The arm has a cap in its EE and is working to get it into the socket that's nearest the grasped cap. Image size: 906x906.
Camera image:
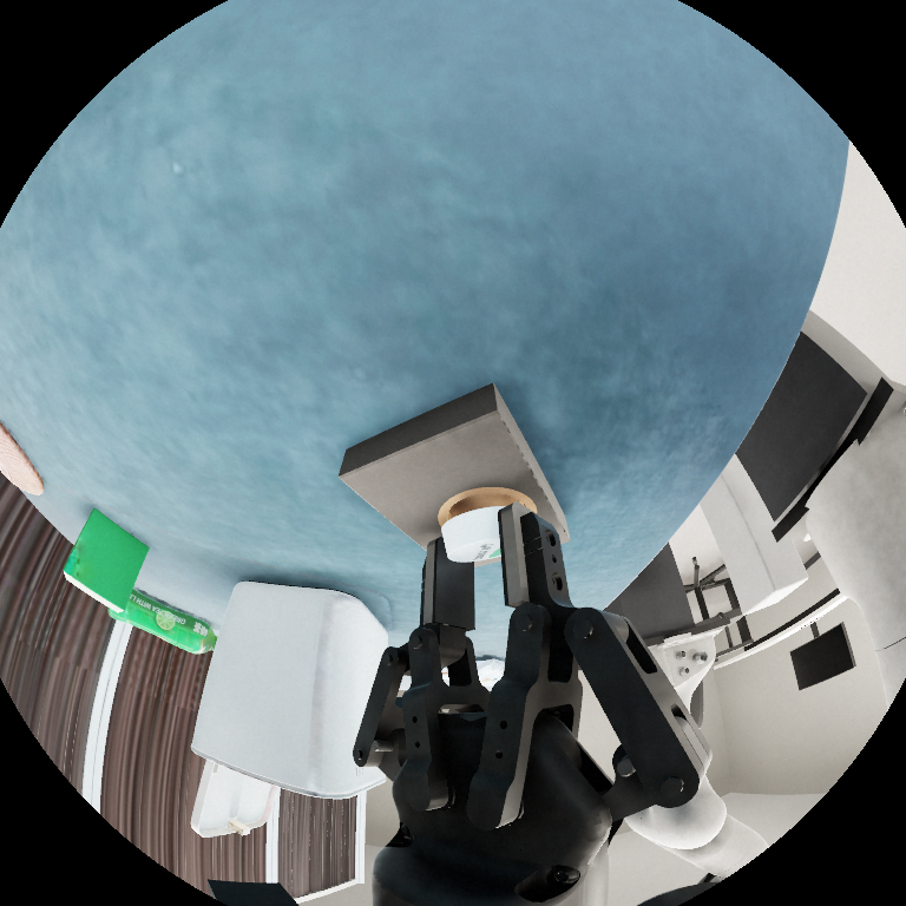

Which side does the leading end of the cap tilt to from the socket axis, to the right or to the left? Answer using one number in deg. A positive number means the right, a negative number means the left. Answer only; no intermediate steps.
-8
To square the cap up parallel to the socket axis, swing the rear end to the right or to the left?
Left
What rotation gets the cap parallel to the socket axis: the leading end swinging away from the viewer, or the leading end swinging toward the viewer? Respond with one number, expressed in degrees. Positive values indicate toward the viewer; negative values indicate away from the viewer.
-15
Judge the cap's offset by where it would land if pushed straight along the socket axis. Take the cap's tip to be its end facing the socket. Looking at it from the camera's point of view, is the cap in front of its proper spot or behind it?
front
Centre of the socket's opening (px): (487, 518)
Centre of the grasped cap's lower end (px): (481, 522)
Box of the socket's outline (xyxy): [446, 493, 528, 539]
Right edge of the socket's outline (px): (528, 515)
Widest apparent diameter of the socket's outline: 81 px
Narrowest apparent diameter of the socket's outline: 45 px
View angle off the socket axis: 56 degrees
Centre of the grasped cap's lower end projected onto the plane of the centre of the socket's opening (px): (480, 508)
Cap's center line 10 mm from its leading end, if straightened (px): (482, 543)
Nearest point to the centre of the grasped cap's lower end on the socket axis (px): (488, 531)
